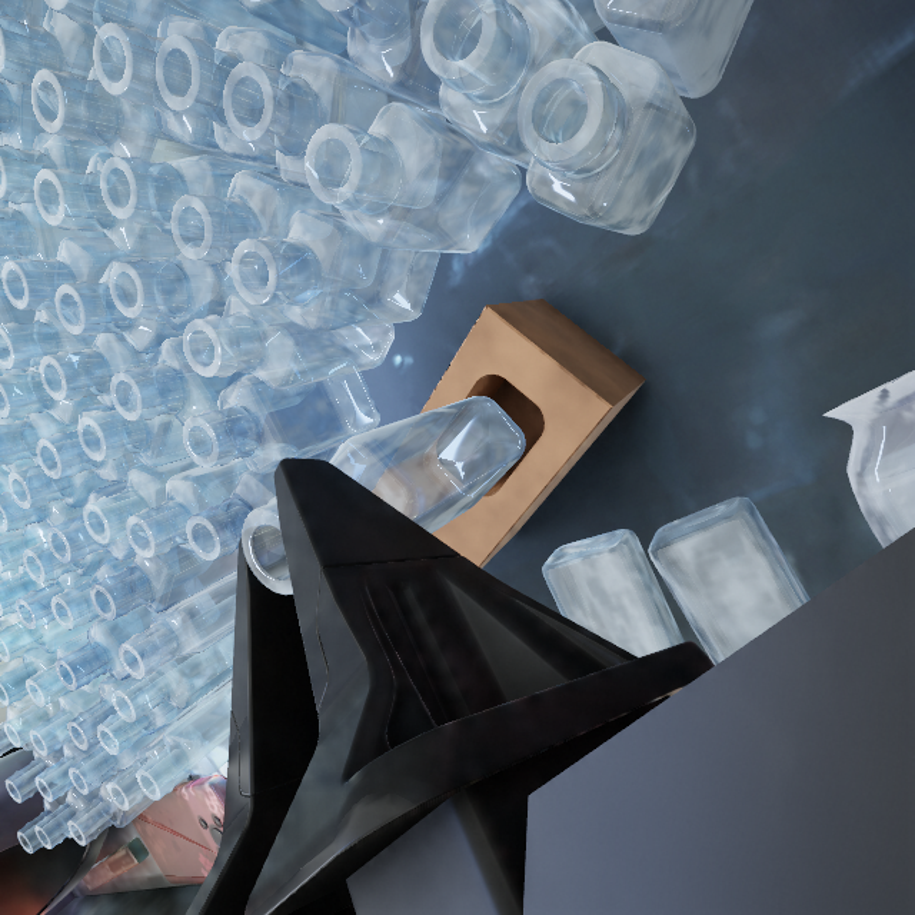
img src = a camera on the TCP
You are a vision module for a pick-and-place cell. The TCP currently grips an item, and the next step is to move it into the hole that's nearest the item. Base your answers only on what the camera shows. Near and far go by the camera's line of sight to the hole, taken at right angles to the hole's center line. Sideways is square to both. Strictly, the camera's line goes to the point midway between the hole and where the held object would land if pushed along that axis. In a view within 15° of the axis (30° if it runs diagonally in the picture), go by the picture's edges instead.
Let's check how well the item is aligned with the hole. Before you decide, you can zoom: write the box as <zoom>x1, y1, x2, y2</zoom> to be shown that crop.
<zoom>170, 230, 600, 660</zoom>
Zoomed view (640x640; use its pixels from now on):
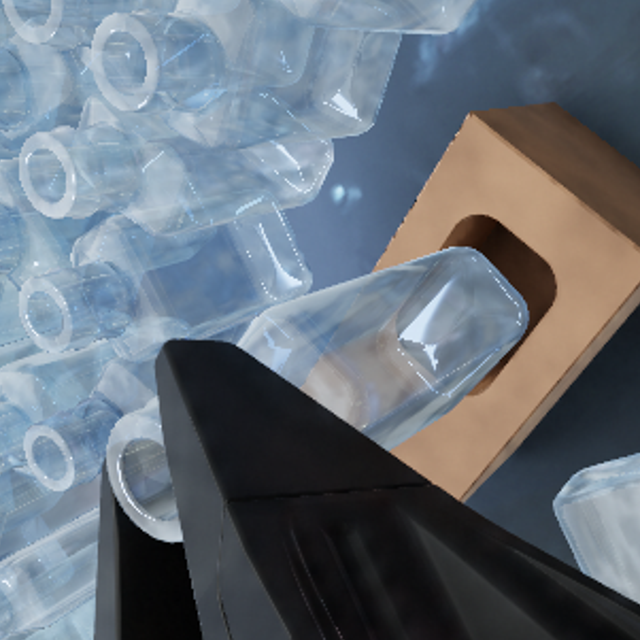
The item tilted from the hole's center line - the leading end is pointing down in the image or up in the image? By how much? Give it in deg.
down, 2 degrees
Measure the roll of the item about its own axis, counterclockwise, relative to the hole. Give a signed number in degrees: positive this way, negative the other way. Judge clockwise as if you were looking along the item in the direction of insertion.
-6
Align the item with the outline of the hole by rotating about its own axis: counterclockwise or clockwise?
counterclockwise
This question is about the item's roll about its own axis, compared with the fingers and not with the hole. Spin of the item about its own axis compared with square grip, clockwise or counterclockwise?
clockwise
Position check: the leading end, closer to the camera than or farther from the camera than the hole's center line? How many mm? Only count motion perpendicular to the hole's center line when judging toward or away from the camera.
farther, 4.4 mm
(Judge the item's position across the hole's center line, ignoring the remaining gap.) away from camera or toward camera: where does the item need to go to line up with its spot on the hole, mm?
toward camera, 4.4 mm
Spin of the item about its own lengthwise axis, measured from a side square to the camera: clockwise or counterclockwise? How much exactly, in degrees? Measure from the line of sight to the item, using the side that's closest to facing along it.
counterclockwise, 19 degrees
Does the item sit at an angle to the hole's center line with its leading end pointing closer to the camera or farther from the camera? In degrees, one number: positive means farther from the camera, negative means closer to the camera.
-1
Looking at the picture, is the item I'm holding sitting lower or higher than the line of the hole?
lower
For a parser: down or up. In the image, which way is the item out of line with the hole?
down
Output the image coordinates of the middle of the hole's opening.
(471, 308)
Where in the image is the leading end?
(455, 329)
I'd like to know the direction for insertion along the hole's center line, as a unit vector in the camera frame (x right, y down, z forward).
[0.47, -0.27, 0.84]
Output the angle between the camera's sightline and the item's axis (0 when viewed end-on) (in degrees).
32 degrees
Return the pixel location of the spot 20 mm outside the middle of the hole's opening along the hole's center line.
(426, 334)
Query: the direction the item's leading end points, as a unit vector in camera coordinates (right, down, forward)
[0.51, -0.25, 0.83]
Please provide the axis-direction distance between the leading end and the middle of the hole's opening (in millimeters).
2.7 mm
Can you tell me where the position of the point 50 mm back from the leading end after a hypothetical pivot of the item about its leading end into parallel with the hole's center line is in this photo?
(315, 412)
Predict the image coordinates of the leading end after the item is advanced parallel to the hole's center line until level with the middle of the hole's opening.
(460, 325)
